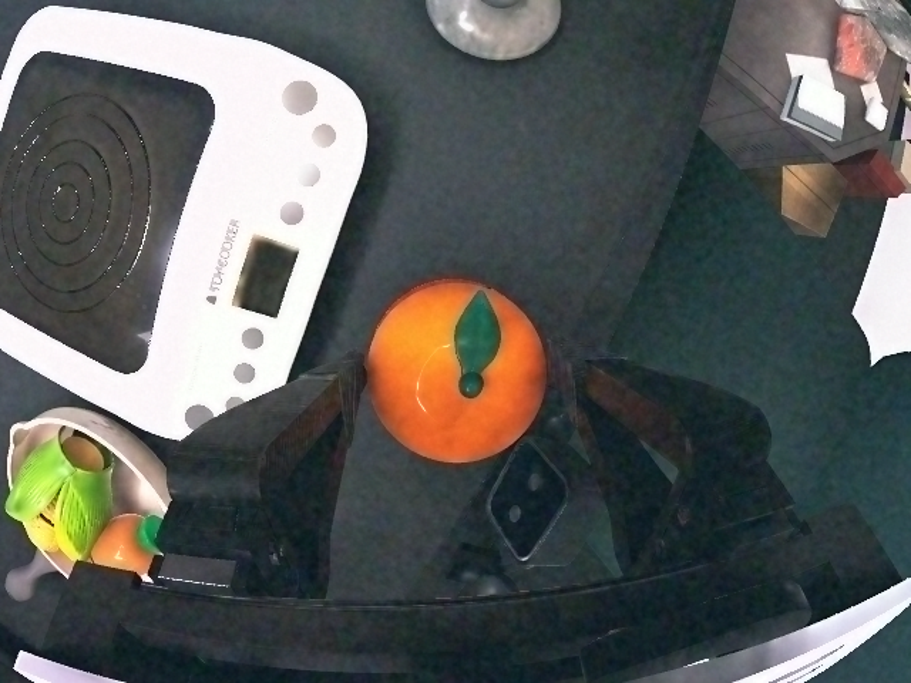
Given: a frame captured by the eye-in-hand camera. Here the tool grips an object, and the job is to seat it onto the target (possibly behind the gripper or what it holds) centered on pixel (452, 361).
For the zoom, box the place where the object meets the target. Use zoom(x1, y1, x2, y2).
zoom(240, 170, 540, 470)
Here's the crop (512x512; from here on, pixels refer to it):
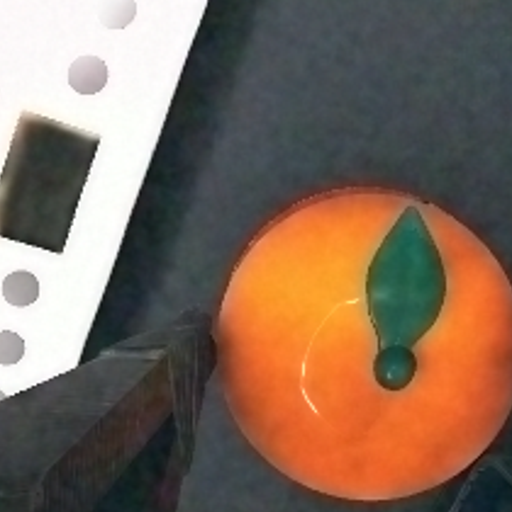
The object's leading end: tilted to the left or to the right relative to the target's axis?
left
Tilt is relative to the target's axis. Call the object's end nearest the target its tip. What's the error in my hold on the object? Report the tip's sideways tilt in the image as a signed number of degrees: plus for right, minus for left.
-3°
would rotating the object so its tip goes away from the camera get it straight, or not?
no
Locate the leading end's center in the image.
[369, 346]
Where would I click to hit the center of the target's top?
[363, 327]
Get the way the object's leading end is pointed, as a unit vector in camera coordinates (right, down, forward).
[-0.10, -0.10, 0.99]
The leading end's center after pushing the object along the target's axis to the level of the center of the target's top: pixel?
[363, 325]
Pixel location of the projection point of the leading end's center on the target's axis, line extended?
[369, 348]
